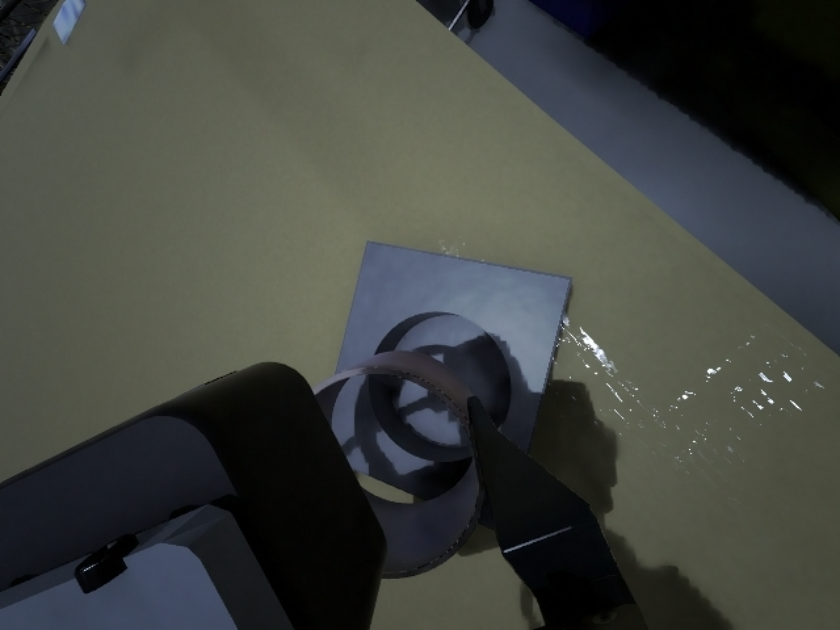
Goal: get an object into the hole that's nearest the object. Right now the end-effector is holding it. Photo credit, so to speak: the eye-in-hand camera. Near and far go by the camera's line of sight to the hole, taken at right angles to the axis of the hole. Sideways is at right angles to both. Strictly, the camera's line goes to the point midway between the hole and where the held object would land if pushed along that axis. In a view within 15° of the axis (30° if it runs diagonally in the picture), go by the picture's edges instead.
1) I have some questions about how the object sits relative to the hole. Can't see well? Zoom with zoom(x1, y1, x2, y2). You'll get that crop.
zoom(270, 210, 680, 620)
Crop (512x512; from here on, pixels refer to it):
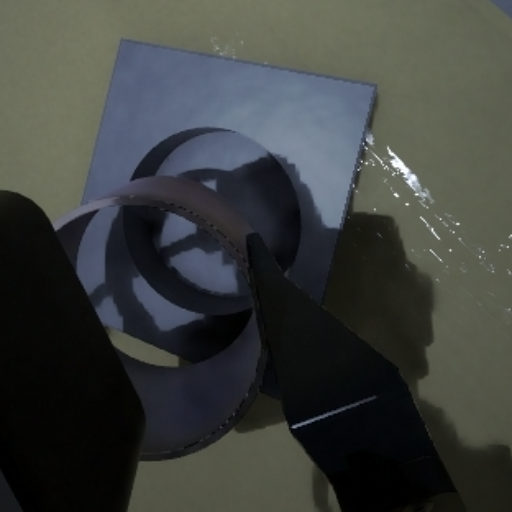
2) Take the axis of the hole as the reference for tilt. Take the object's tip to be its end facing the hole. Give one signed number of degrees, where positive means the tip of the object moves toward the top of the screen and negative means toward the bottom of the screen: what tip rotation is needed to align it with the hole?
-10
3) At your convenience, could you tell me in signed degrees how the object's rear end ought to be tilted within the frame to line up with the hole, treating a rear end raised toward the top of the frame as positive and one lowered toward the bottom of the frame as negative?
+10°
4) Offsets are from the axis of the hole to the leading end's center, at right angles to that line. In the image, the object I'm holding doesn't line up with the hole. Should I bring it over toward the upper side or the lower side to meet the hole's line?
upper
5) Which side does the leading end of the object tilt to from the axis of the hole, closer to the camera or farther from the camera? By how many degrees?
Farther, 6°
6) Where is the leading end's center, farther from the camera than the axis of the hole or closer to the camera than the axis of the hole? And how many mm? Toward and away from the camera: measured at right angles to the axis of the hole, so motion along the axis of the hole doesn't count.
Farther, 21 mm
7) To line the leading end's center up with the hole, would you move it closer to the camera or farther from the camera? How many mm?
Closer, 21 mm
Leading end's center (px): (165, 274)
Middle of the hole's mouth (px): (205, 219)
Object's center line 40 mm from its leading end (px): (139, 318)
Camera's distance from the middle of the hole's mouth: 20.1 cm
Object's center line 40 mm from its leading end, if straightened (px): (119, 303)
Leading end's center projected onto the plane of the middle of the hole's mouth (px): (180, 265)
